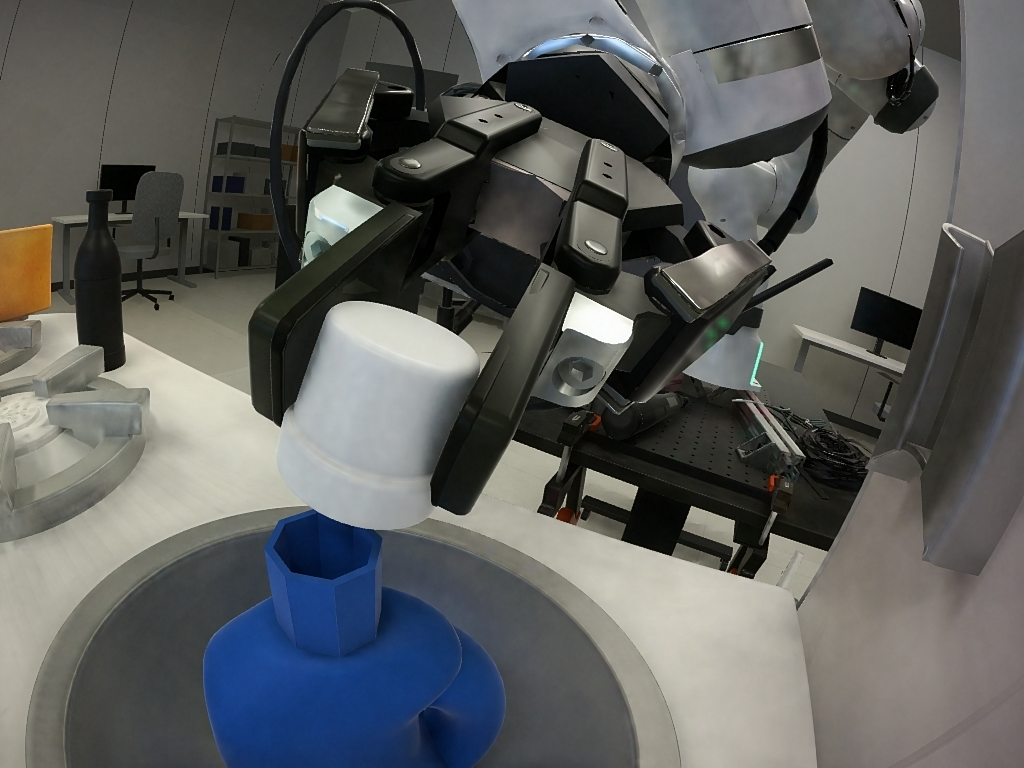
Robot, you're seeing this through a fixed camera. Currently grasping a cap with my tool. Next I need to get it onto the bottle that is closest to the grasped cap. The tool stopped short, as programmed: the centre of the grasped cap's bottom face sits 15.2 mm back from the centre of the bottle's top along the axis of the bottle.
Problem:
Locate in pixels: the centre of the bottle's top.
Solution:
[324, 543]
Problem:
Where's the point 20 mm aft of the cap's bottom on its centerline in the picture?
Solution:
[400, 351]
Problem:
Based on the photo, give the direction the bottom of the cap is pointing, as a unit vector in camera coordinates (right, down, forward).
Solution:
[-0.40, 0.86, 0.31]
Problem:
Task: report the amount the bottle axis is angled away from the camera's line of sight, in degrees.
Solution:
49°
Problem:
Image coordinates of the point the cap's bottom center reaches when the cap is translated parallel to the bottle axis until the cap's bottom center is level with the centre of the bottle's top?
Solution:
[357, 548]
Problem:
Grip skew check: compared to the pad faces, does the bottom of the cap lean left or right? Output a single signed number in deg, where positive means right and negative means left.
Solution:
+1
